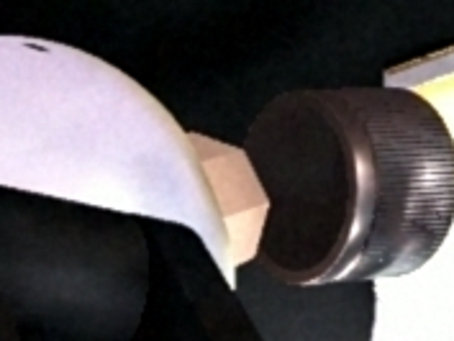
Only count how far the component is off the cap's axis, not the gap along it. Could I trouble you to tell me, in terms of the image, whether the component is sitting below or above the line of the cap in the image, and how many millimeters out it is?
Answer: Below, 2.1 mm
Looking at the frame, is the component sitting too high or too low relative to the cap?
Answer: Too low
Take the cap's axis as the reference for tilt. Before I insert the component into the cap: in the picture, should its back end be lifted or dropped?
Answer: Lifted
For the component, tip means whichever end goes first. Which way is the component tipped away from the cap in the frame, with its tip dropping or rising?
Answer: rising
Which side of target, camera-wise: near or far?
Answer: Far.
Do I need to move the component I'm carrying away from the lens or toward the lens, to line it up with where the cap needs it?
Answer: I need to move it toward the lens.
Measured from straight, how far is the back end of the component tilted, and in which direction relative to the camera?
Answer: 26°, toward the camera
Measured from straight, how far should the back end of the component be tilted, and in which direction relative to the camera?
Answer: 26°, away from the camera
